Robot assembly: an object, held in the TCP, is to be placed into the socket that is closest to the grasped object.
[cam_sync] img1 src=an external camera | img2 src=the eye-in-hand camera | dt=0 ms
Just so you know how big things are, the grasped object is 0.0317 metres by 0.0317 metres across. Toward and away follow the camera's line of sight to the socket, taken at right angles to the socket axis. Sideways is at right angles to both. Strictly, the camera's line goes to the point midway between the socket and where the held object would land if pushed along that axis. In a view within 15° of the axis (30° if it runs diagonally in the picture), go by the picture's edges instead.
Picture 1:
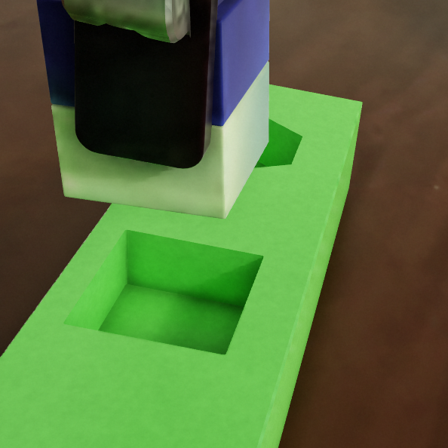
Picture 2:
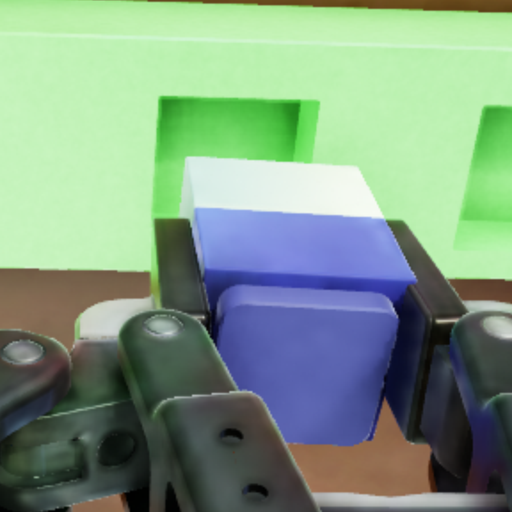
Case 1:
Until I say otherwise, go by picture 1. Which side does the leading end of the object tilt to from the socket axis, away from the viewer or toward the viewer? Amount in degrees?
2° toward
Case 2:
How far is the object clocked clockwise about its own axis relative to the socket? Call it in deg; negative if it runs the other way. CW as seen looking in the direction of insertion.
2
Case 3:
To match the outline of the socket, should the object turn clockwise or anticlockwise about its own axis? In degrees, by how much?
2° anticlockwise
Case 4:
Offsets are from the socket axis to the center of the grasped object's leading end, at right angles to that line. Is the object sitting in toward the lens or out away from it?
in
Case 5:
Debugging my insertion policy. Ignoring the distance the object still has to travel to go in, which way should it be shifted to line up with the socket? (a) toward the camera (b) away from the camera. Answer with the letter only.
b
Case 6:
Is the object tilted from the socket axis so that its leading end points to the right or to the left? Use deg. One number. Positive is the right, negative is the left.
4
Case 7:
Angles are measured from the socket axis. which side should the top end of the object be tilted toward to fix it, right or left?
right
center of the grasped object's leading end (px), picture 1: (173, 167)
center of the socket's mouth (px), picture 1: (171, 287)
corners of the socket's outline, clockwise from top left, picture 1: (125, 229), (264, 255), (225, 355), (62, 323)
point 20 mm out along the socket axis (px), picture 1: (173, 215)
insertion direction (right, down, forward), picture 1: [-0.16, 0.84, 0.51]
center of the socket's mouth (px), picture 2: (232, 174)
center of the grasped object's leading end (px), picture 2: (259, 235)
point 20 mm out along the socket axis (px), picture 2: (245, 210)
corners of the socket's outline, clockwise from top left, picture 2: (158, 95), (320, 100), (300, 246), (149, 243)
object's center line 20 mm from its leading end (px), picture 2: (275, 293)
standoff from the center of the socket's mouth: 32.5 mm
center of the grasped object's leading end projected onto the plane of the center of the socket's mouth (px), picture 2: (235, 173)
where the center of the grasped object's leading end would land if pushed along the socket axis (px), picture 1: (170, 289)
